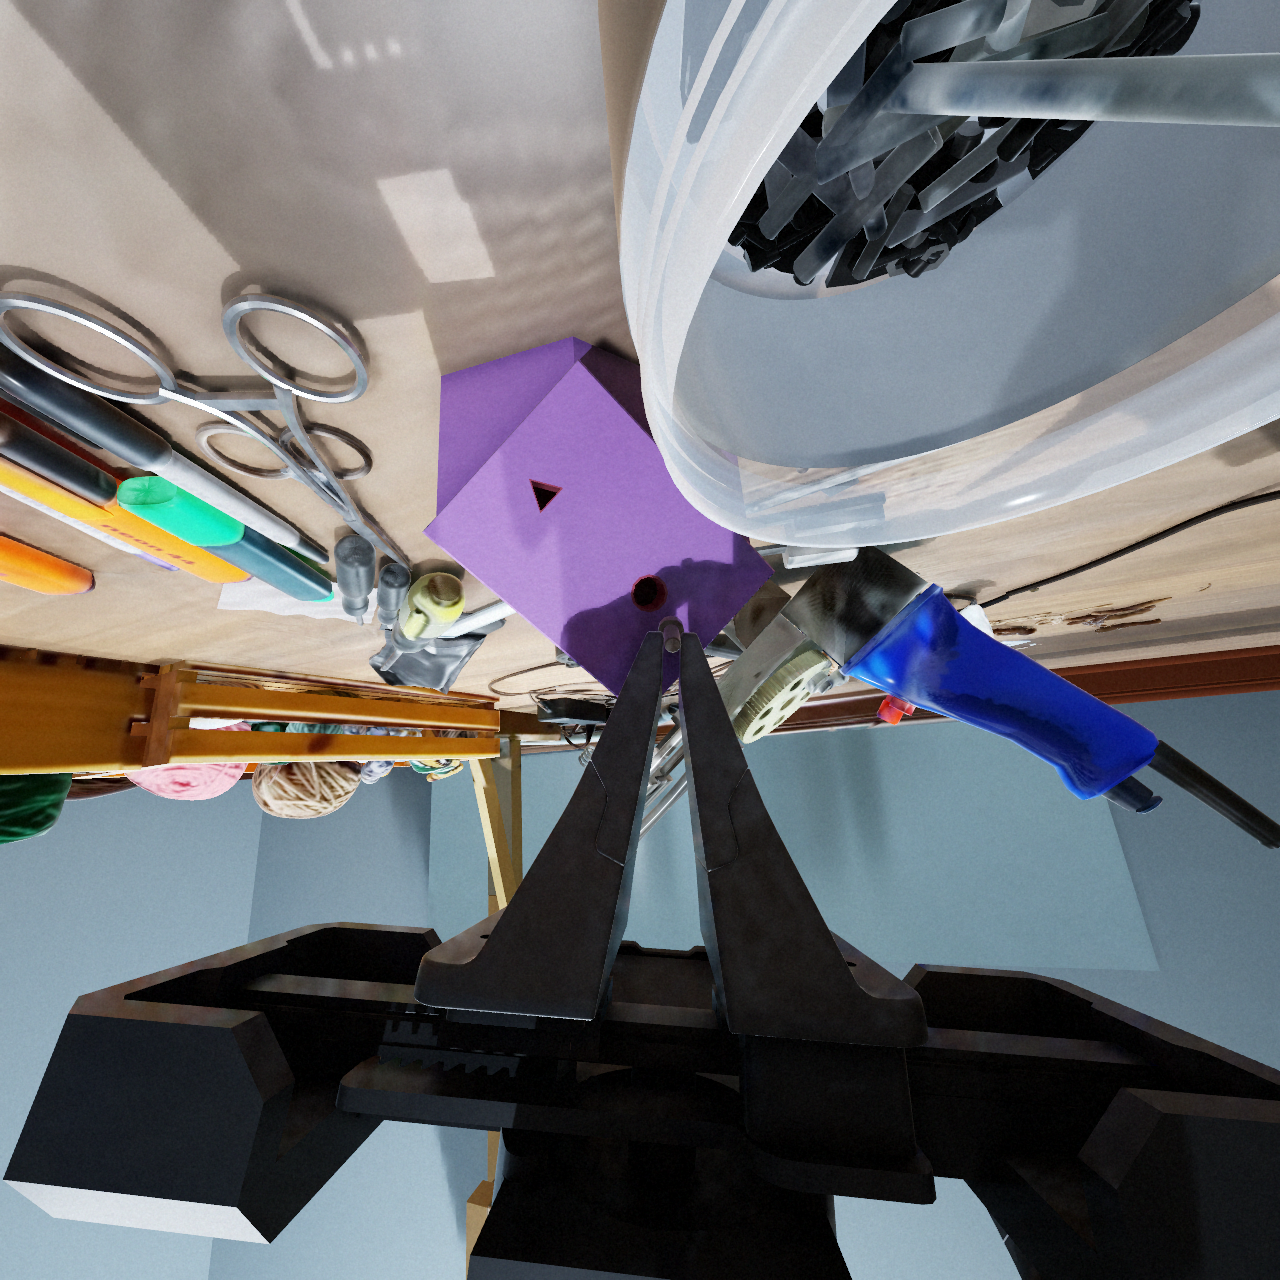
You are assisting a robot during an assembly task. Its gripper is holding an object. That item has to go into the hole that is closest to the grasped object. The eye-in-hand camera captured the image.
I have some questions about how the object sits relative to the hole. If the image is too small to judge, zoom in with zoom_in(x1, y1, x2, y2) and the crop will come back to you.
zoom_in(600, 530, 740, 670)
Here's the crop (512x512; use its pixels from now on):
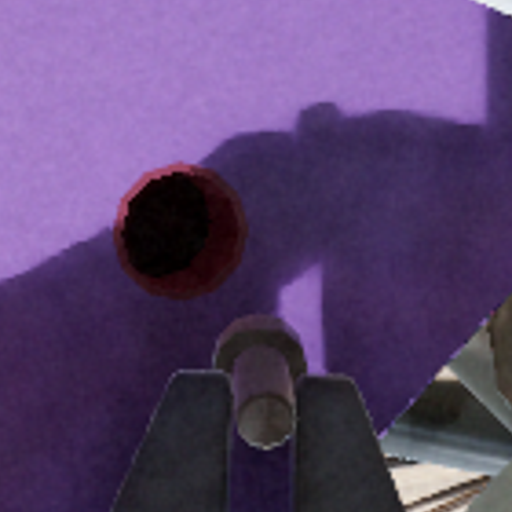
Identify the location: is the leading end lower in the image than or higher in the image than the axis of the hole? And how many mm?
8.2 mm lower
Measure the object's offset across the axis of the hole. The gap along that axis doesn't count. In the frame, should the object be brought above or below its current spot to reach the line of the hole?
Above
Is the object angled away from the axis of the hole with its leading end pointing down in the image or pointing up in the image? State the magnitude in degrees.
6 degrees up
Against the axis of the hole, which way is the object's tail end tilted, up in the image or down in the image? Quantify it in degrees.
6 degrees down
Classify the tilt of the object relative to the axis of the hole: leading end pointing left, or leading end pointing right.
right
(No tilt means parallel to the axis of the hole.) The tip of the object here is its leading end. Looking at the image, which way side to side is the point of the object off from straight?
Right
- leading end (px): (258, 355)
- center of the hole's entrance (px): (180, 232)
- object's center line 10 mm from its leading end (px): (263, 393)
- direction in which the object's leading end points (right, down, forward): [0.03, -0.28, 0.96]
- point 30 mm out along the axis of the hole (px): (285, 272)
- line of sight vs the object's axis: 15 degrees
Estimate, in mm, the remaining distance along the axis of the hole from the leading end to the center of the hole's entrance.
Hard to tell when looking along the axis: probably 3 to 18 mm. A side view would settle it.
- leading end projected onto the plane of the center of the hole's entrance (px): (224, 335)
